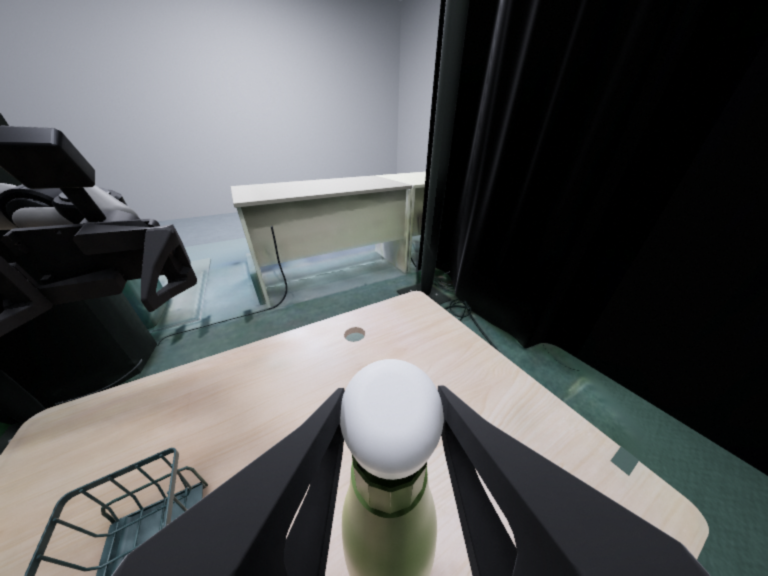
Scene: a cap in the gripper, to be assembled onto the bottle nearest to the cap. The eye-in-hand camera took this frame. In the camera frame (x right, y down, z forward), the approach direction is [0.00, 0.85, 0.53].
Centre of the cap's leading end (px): x=391, y=422
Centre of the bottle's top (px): x=389, y=443
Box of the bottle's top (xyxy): [349, 406, 428, 491]
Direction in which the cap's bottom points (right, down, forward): [0.01, 0.68, 0.73]
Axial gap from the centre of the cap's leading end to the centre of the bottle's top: 8.9 mm
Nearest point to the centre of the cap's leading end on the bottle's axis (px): x=389, y=433
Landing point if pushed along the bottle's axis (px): x=391, y=432
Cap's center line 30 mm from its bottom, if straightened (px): x=392, y=381
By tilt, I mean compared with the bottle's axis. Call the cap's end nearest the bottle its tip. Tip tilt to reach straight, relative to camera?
15.3° toward the camera.
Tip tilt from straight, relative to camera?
15.3° away from the camera.
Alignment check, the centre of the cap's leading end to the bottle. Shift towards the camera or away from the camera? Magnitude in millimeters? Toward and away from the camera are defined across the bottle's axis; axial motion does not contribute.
Towards, 5.4 mm
